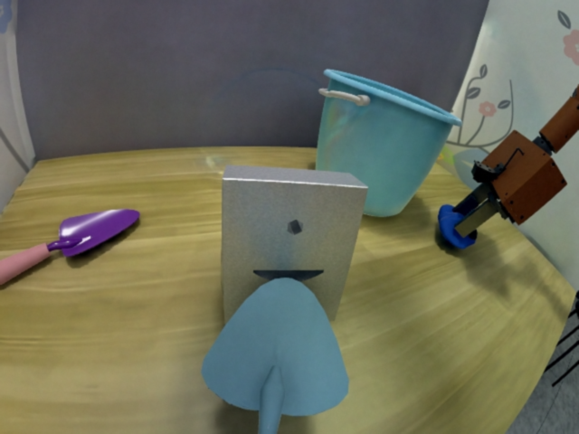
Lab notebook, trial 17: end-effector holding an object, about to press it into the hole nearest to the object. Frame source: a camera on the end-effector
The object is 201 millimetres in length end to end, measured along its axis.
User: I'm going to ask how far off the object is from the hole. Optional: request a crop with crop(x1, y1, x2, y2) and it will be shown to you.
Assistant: crop(190, 204, 420, 434)
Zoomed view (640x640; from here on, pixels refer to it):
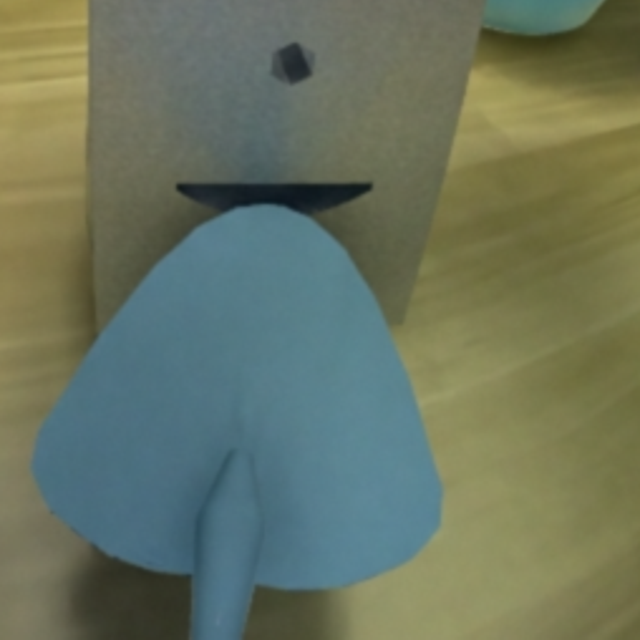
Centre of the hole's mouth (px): (275, 201)
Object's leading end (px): (274, 206)
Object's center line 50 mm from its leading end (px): (250, 391)
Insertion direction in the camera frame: [-0.15, -0.41, 0.90]
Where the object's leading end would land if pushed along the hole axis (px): (273, 201)
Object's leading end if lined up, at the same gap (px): (276, 206)
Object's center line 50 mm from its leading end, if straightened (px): (315, 363)

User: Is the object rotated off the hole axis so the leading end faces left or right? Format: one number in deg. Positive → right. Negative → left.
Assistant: 16

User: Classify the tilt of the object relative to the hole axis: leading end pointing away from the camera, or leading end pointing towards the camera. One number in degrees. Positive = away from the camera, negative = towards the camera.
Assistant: -8

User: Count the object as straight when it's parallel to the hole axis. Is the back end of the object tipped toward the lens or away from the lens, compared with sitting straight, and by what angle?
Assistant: Away from the lens, 8°
